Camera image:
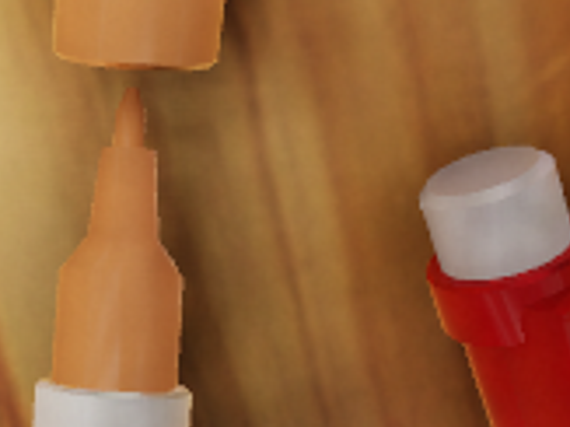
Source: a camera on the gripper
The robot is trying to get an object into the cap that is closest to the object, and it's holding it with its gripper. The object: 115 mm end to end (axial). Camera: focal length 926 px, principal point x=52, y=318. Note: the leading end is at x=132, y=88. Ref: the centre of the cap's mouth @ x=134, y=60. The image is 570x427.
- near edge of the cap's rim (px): x=133, y=68
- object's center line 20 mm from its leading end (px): x=116, y=335
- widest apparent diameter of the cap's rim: 140 px
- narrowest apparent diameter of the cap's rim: 15 px
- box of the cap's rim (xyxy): [64, 52, 204, 70]
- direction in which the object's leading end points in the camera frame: [0.06, -1.00, -0.05]
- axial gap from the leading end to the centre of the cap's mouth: 2 mm
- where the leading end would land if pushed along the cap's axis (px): x=134, y=57
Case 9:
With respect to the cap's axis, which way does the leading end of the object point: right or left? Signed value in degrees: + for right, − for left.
-1
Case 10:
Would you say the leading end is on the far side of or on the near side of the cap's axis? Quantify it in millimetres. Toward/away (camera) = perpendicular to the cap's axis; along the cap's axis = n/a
Hard to tell from this view: probably between 2 mm to the near side and 10 mm to the far side. A closer look or another angle would help.
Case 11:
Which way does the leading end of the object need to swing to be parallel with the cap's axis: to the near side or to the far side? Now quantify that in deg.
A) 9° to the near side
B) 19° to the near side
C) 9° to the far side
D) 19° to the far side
B
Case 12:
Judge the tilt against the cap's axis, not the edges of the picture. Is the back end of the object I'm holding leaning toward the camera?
Yes.
